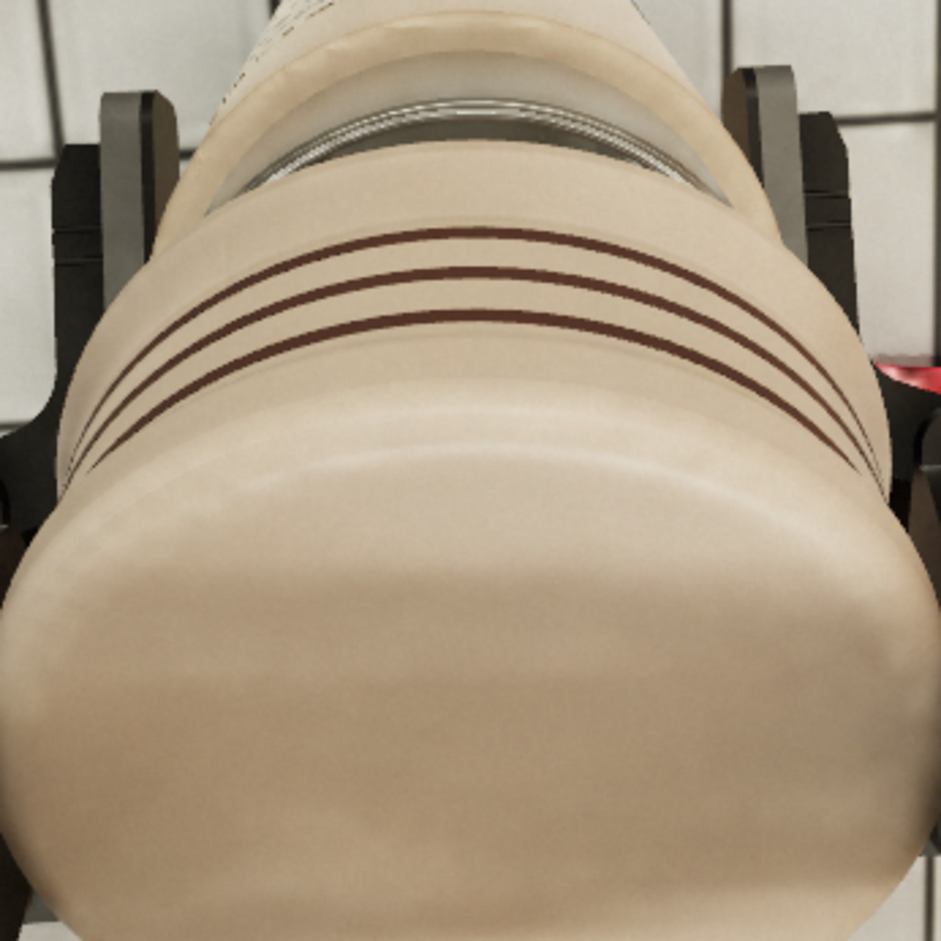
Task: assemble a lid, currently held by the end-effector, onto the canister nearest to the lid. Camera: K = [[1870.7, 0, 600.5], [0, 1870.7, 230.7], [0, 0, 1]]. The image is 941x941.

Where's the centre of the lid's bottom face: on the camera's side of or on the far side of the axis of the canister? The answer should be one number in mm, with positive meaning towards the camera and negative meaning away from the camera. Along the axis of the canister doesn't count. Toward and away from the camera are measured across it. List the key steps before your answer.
Leading end at (479, 488), canister at (477, 423)
Gap along the axis ≈ 13.2 mm
Pushed straight on, it lands at (476, 428)
Its miss has a component of 5.1 px away from the camera
Scale that way ≈ 10.95 px/mm
Offset = 5.1 / 10.95 = 0.5 mm
=> -0.5
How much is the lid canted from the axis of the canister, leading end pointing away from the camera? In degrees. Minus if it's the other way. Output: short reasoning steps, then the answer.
If it were straight, the lid would be seen about 23° from end-on
It's seen about 41° from end-on
Its rear end leans 41 - 23 = 18° away from the camera, so its leading end points towards the camera
=> -18
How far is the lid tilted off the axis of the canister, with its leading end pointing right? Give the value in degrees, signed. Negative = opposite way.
3
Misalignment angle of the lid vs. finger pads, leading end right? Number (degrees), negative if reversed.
0
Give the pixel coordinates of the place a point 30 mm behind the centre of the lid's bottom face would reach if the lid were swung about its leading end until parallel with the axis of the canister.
(489, 671)
